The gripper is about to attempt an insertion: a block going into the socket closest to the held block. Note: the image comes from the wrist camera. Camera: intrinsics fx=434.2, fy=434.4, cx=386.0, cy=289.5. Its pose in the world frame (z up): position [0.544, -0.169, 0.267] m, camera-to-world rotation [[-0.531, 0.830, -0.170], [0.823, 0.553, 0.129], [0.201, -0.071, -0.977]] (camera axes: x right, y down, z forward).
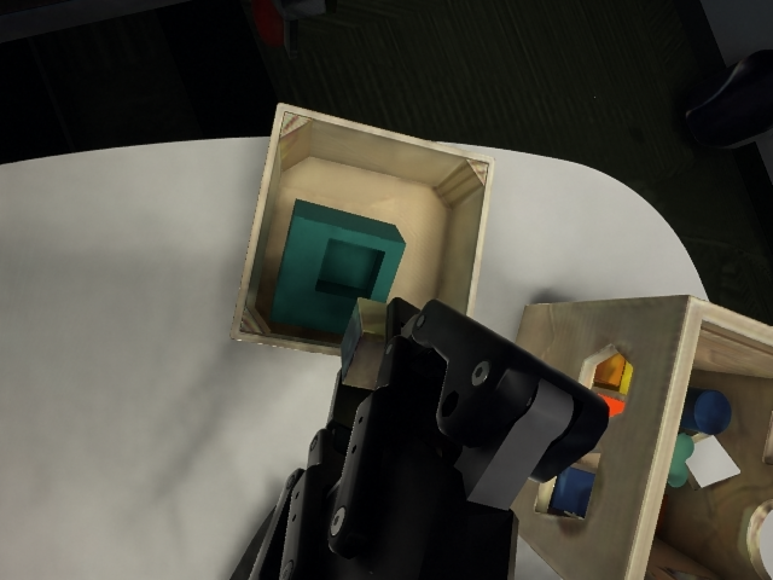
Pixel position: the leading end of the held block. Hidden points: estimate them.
(377, 328)
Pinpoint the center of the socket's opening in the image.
(349, 271)
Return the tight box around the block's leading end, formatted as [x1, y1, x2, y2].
[339, 296, 416, 358]
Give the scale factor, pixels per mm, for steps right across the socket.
1.8
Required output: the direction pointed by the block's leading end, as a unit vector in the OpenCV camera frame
[-0.13, -0.48, 0.87]
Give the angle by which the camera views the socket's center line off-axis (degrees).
24
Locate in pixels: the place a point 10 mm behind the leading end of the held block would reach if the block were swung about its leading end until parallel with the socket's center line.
(380, 340)
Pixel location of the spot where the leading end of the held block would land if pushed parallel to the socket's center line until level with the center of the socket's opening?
(366, 287)
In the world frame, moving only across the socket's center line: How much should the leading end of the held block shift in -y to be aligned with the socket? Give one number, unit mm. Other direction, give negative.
+13.1
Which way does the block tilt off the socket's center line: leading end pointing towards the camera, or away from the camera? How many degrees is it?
2° towards
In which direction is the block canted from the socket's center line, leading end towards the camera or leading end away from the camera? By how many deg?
2° towards
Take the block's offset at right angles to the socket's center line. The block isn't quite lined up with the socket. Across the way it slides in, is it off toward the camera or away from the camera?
away
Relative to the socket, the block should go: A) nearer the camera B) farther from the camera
A
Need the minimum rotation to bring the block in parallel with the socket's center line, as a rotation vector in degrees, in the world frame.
[0, -3, 1]
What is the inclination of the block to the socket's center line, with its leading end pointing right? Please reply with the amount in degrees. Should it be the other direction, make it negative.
+2
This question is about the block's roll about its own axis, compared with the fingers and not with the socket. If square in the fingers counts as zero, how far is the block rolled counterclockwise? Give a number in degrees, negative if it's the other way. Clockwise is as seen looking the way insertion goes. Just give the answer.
+13
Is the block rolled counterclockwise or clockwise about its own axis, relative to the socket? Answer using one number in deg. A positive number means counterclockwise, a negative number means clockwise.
-2
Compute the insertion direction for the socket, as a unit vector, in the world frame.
[-0.43, -0.26, -0.86]
